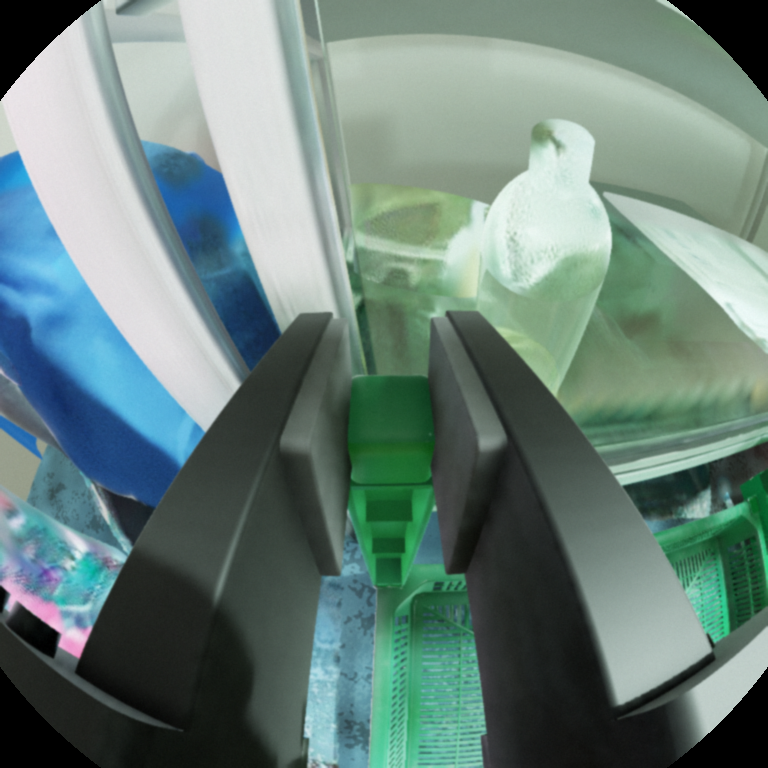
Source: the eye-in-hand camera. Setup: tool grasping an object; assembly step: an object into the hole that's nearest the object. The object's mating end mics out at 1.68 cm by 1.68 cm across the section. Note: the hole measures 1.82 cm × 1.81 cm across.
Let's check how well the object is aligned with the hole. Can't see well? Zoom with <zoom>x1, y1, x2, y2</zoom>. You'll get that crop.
<zoom>340, 530, 440, 630</zoom>
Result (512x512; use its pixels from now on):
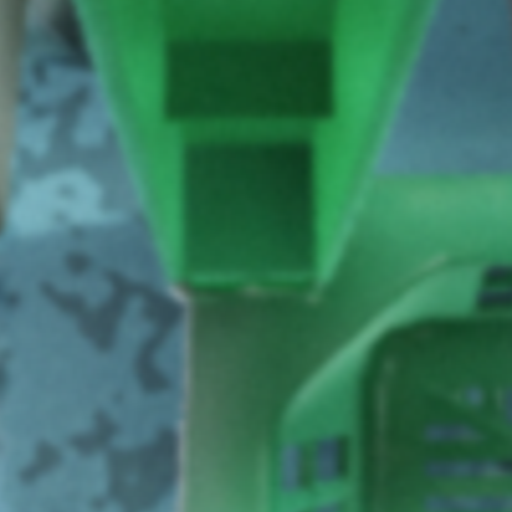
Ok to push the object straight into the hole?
Not yet. Swing the object's rear end 5° left and 4° down in the image, pivoting on its leading end. Turn it 3° clockwise, as seen from its rear end. Then push it straight in.
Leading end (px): (248, 227)
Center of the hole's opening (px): (249, 228)
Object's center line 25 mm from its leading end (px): (248, 198)
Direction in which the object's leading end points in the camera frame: [0.01, 0.67, 0.74]
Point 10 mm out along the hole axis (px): (243, 223)
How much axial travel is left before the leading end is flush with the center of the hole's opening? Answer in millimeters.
Unclear when looking along the axis: roughly 0 to 13 mm. A side view would help.
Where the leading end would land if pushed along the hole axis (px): (248, 228)
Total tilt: 6°
